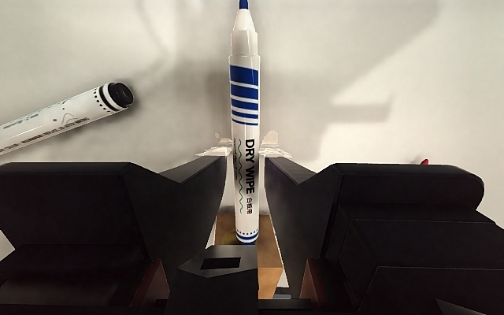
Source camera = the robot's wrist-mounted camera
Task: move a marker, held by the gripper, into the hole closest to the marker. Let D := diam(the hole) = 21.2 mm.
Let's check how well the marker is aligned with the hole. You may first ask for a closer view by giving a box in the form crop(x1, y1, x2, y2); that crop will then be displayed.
crop(170, 150, 300, 280)
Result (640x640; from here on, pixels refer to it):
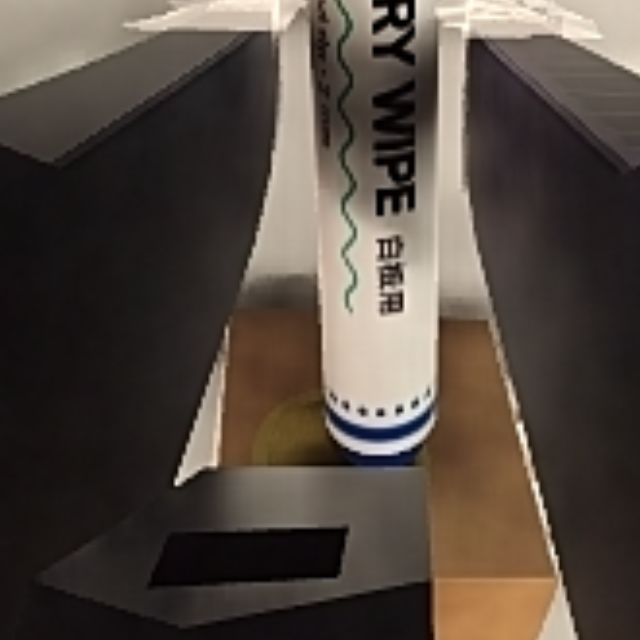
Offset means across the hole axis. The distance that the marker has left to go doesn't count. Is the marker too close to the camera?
No.
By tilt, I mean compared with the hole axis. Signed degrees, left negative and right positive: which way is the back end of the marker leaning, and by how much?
-11°
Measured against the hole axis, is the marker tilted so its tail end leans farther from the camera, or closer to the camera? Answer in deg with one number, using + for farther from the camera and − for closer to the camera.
3
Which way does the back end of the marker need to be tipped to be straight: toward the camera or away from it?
The back end needs to be tipped toward the camera.
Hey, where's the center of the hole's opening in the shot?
(342, 458)
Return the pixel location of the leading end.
(380, 438)
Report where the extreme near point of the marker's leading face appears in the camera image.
(373, 474)
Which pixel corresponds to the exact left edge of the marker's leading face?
(337, 434)
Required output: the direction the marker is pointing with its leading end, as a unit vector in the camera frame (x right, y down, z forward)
[0.00, 0.93, 0.37]
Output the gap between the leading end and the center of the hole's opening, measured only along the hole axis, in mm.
4.5 mm
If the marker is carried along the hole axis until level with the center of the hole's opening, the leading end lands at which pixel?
(375, 460)
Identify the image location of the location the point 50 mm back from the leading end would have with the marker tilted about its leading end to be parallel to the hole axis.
(450, 141)
